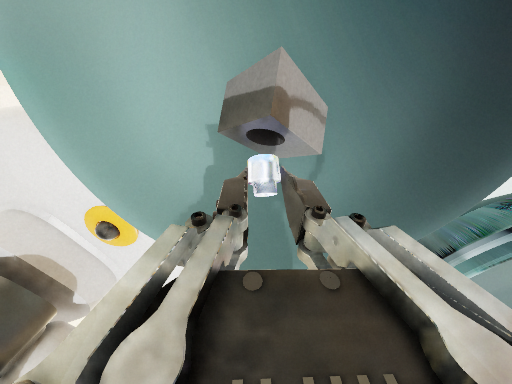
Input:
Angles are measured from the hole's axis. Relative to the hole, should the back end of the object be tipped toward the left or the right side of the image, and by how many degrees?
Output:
Toward the left side, 13.4 degrees
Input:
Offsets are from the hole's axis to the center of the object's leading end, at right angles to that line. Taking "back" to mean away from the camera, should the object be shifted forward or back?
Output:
forward
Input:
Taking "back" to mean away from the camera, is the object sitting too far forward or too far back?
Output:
too far back
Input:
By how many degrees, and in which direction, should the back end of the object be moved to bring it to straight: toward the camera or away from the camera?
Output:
6.0°, away from the camera
